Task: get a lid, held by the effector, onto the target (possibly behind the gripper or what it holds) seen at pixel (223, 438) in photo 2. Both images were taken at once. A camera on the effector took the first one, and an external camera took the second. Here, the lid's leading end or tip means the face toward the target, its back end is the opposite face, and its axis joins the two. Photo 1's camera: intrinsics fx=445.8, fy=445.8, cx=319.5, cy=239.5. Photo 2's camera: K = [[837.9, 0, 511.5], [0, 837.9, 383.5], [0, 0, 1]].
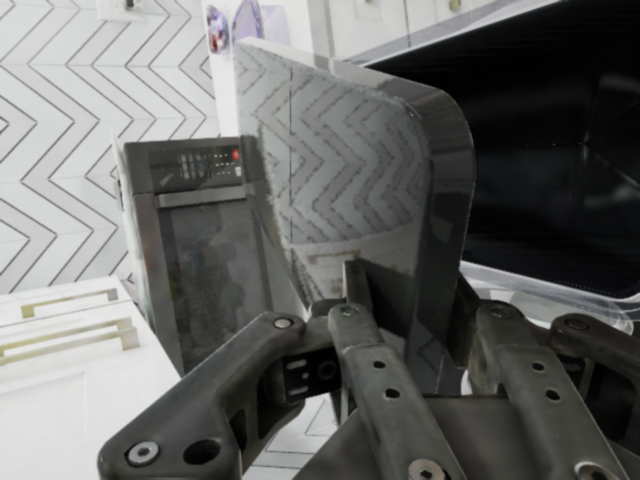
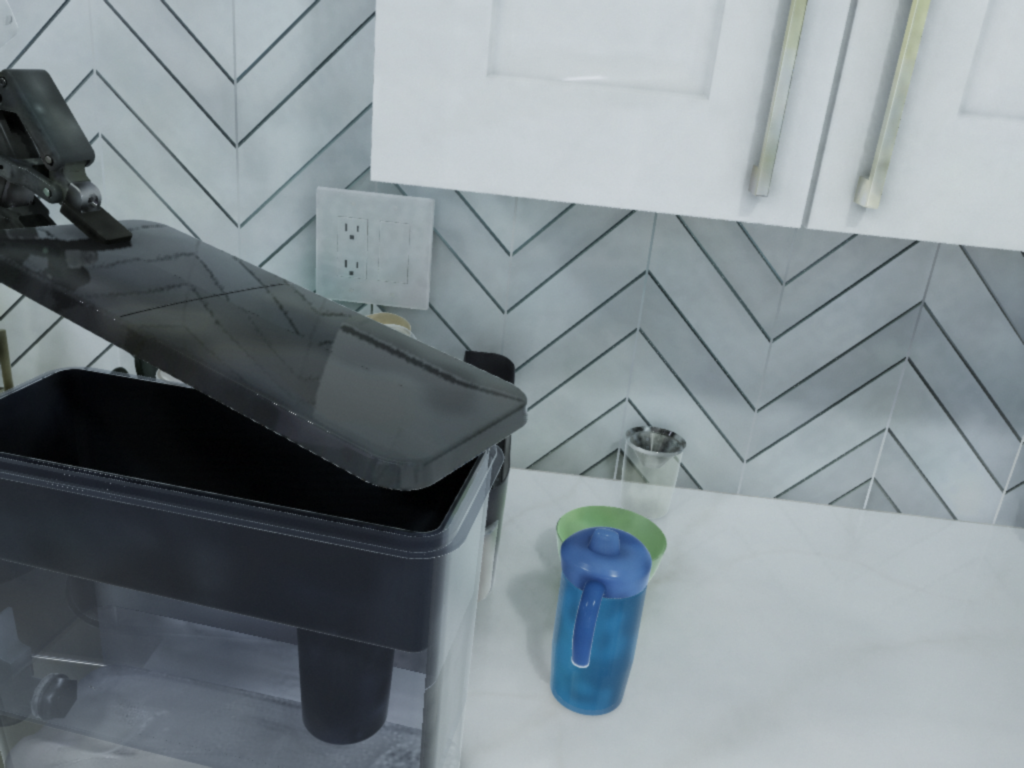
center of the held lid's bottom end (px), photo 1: (302, 173)
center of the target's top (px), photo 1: (398, 154)
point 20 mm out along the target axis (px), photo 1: (371, 157)
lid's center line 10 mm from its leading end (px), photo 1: (285, 174)
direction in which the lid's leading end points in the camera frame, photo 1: [0.94, -0.14, 0.30]
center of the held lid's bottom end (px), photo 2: (247, 336)
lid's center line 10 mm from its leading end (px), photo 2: (249, 318)
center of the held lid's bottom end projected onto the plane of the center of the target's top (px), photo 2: (249, 438)
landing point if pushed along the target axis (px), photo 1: (386, 164)

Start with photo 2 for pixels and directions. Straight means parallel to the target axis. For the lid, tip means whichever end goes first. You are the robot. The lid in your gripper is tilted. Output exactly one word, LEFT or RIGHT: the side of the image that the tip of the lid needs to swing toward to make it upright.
RIGHT

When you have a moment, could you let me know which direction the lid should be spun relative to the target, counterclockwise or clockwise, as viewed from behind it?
Counterclockwise

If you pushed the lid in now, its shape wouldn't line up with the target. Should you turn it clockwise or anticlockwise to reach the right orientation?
Turn it anticlockwise.

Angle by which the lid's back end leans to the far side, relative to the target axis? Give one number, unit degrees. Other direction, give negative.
-4.3

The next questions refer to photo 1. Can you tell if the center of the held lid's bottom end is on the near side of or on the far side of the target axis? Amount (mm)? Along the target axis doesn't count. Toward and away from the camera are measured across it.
far side, 13 mm

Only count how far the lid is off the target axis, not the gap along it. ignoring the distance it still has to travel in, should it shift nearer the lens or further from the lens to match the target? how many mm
nearer the lens, 13 mm
